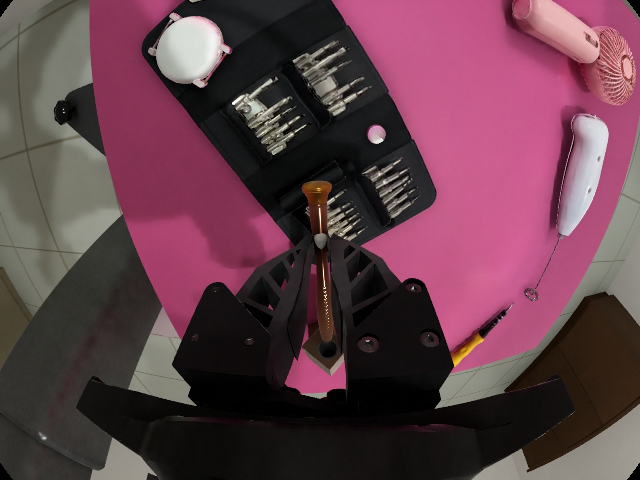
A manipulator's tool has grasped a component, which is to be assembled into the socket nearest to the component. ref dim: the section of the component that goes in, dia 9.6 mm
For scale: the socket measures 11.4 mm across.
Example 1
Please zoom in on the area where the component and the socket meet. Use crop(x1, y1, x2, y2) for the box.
crop(280, 270, 380, 370)
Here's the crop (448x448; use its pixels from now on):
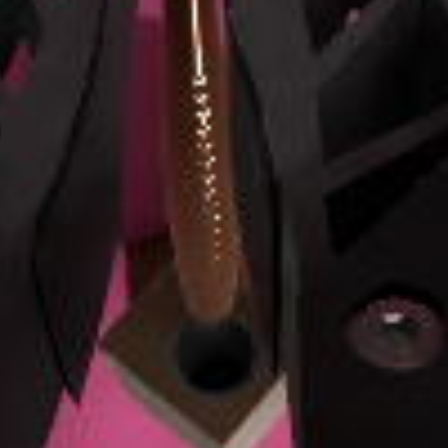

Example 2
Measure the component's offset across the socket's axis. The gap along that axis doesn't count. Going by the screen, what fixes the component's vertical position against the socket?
Bring it lower

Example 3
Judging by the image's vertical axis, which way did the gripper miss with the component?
Up

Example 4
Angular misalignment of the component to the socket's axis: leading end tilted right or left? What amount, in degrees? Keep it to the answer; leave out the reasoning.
Right, 1.2°

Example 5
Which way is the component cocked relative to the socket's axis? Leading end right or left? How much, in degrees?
Right, 1.2°

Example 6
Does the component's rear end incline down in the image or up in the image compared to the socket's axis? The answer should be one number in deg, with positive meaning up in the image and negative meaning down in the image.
+33.7

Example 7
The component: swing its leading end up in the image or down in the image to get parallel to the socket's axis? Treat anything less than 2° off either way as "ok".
Up

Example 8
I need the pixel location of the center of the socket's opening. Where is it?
(214, 354)

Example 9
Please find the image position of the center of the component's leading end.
(210, 310)

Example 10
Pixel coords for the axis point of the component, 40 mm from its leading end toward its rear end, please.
(193, 71)

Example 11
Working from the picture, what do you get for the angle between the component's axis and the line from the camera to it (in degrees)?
46.0°

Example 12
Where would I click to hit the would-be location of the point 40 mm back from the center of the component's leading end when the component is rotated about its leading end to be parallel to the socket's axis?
(199, 233)

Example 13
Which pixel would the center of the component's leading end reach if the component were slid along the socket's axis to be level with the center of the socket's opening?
(212, 323)
